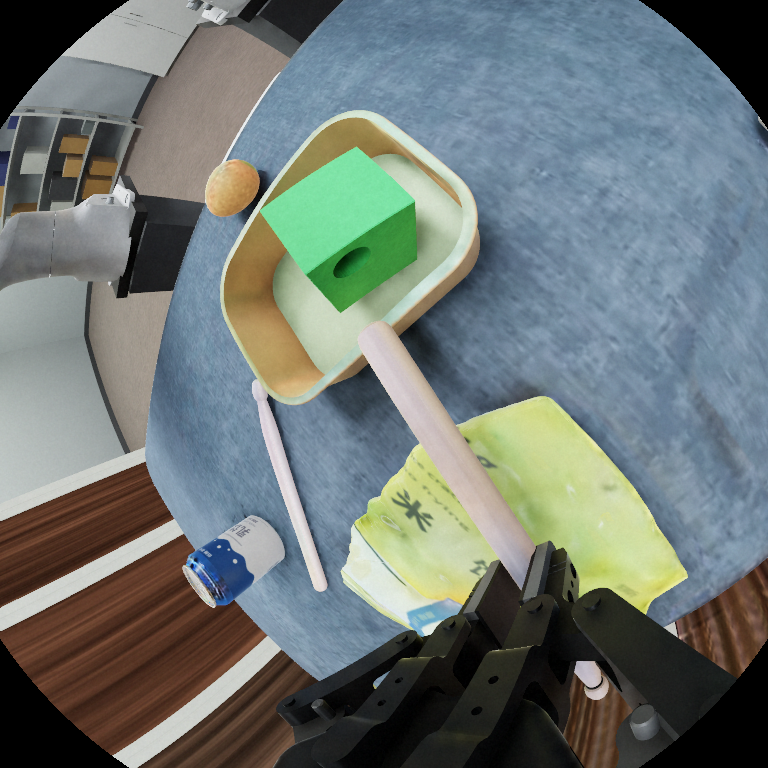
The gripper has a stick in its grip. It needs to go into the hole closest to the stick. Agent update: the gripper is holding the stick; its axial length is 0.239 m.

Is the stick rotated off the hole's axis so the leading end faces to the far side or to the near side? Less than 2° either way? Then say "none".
far side
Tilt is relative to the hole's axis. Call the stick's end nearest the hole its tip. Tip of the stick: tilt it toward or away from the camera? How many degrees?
Toward, 4°
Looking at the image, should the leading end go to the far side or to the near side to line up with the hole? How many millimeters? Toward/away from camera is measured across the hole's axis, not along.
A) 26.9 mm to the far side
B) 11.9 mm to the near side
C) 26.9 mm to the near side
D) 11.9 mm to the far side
D
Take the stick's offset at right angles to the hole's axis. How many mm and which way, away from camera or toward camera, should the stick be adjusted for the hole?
11.9 mm away from the camera.
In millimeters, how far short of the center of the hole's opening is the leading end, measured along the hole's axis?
34.4 mm
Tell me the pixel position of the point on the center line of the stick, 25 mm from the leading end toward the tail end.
[404, 379]
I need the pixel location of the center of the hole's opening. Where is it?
[352, 262]
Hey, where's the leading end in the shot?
[369, 328]
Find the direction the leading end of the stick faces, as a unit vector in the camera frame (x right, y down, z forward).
[-0.54, -0.82, 0.17]
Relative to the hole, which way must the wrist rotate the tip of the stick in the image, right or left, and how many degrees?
Left, 2 degrees
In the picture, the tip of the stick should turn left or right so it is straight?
left
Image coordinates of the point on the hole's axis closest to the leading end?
[395, 318]
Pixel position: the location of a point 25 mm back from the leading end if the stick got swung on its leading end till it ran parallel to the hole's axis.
[406, 378]
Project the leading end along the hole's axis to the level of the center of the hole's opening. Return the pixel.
[324, 268]
